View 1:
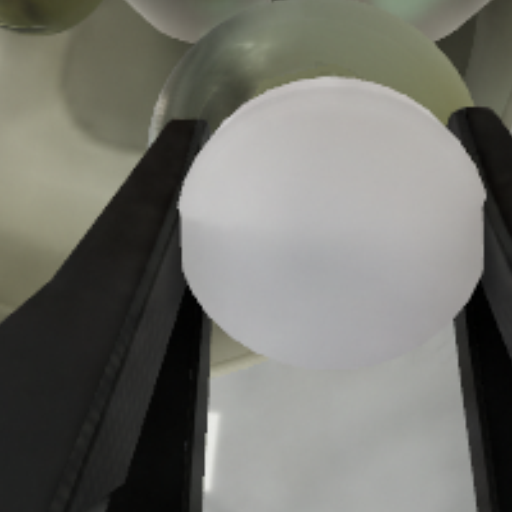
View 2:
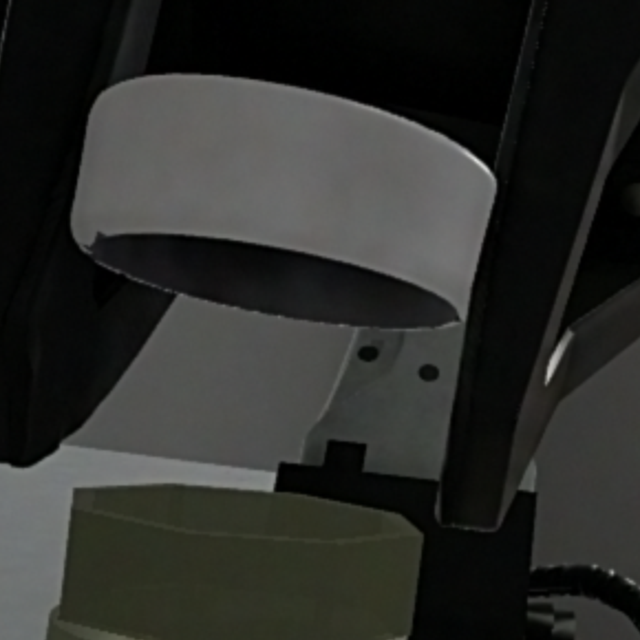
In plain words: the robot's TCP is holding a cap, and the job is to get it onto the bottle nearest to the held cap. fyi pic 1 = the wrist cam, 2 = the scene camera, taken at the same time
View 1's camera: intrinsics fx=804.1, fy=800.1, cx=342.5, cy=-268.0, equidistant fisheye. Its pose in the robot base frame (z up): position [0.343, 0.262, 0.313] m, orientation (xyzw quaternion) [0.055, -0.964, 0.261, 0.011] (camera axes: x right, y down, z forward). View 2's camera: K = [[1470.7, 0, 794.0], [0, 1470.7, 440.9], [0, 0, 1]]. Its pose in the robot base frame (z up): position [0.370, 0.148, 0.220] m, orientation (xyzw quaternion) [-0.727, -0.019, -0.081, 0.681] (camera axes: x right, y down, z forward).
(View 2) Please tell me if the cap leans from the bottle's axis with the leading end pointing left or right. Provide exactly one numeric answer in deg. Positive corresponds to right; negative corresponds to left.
-3
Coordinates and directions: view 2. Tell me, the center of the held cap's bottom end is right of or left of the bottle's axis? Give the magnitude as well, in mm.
right, 0.3 mm
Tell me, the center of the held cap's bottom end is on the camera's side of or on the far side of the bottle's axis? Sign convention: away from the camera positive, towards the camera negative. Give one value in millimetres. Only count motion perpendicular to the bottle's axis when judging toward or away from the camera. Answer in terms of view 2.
6.2
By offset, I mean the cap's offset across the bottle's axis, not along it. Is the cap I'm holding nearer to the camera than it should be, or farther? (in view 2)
It's farther than it should be.
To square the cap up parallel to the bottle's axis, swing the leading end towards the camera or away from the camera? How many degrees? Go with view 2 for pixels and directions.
away, 11°
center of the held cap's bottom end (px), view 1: (332, 210)
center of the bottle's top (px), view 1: (322, 156)
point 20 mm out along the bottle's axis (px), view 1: (326, 157)
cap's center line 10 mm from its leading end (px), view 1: (334, 235)
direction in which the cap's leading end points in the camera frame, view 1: [-0.03, 0.32, 0.95]
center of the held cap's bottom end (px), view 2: (281, 287)
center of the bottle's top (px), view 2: (250, 511)
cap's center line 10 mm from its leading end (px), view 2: (302, 165)
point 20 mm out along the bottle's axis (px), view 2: (282, 247)
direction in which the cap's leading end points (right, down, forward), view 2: [-0.12, 0.98, -0.14]
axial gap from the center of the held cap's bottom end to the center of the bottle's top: 17.0 mm
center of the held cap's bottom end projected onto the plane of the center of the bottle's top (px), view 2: (254, 499)
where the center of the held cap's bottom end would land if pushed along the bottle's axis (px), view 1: (327, 201)
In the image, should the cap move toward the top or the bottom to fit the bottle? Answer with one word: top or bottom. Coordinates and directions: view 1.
top
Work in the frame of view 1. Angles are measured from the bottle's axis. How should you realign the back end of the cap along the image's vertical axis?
Tilt it up
